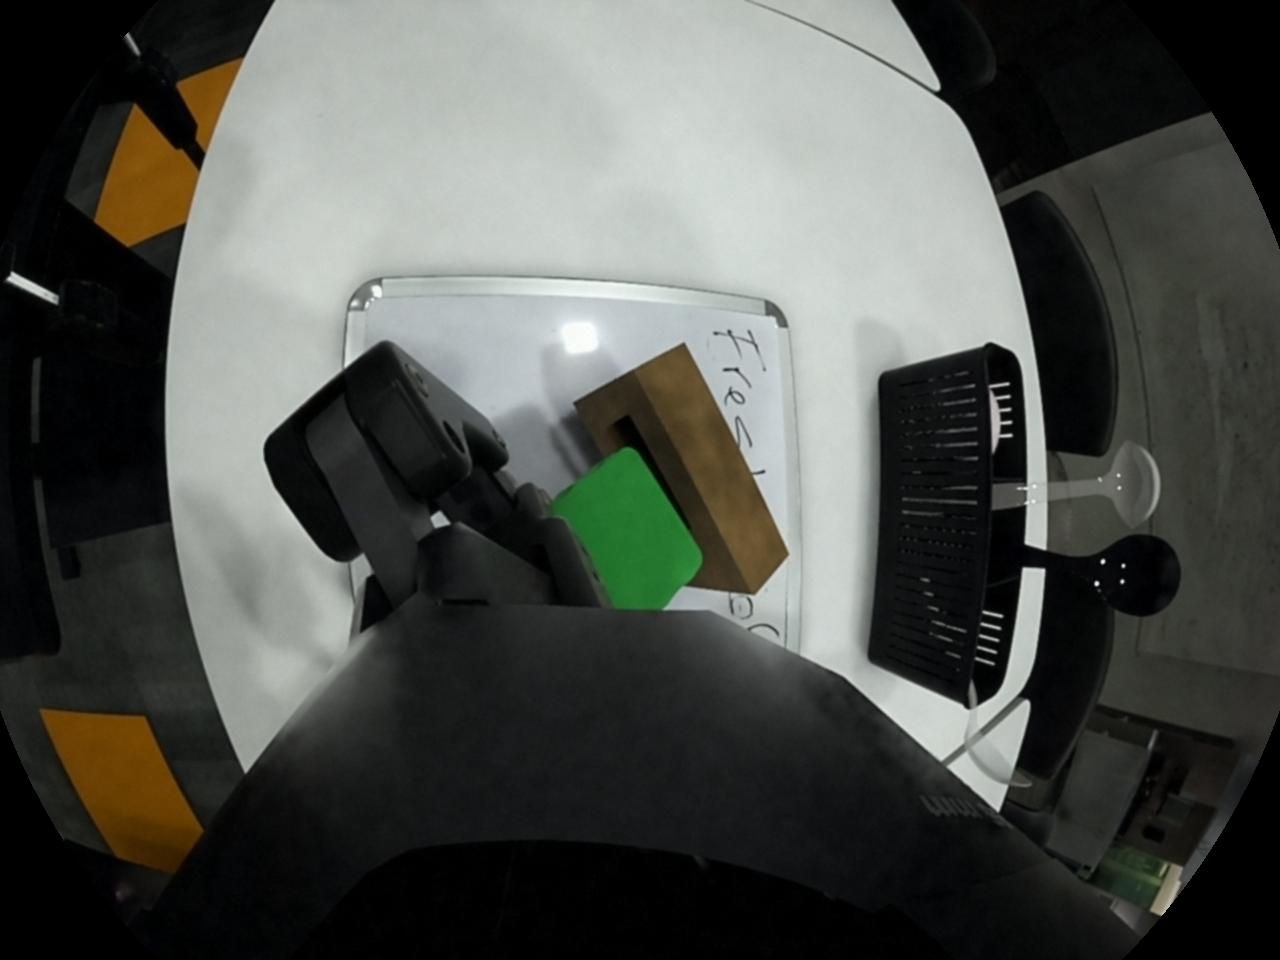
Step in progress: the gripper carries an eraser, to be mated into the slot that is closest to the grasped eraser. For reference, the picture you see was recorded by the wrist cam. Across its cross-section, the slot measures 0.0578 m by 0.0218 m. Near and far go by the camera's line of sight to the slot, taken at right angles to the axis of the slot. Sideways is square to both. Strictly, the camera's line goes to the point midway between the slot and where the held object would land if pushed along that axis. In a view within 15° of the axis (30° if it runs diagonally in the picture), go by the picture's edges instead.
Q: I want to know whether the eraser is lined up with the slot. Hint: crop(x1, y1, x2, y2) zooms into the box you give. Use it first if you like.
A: crop(550, 400, 800, 650)
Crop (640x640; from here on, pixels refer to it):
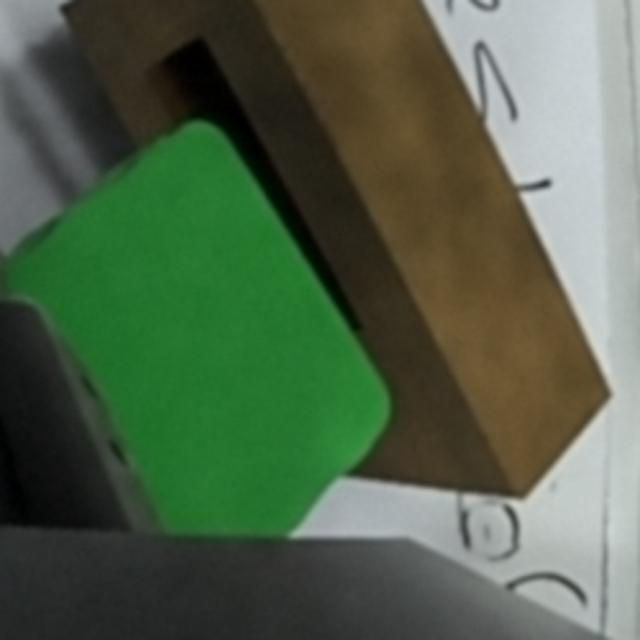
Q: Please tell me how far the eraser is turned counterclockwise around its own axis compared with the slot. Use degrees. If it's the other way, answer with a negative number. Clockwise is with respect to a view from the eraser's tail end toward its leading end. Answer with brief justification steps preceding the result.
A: Across its leading end, its midline runs from [182, 134] to [355, 403]
Matched to the slot, that would run from [189, 131] to [347, 403]
So it's rolled about 4° counterclockwise
Answer: 4
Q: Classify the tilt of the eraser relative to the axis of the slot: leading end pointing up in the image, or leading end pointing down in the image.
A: up
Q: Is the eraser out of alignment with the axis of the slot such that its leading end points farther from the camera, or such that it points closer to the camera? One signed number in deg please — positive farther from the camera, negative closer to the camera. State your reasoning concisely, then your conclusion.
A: If it were straight, the eraser would be seen about 60° from end-on
It's seen about 56° from end-on
Its tail end leans 60 - 56 = 4° closer to the camera, so its leading end points farther from the camera
Answer: 4
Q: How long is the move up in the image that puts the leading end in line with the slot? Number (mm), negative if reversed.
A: 12.2
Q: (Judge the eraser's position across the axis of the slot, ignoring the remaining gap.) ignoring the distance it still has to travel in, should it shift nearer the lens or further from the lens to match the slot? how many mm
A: further from the lens, 16.3 mm
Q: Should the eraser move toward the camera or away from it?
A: away
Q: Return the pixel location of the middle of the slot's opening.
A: [250, 194]
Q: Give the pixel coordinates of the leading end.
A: [271, 273]
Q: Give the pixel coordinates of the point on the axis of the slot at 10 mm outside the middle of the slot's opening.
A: [209, 224]
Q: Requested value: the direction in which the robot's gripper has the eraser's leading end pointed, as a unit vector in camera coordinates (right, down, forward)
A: [0.63, -0.52, 0.57]
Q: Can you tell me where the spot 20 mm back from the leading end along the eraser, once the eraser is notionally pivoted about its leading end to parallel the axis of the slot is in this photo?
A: [179, 347]
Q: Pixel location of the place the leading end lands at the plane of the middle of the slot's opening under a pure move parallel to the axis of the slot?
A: [336, 219]
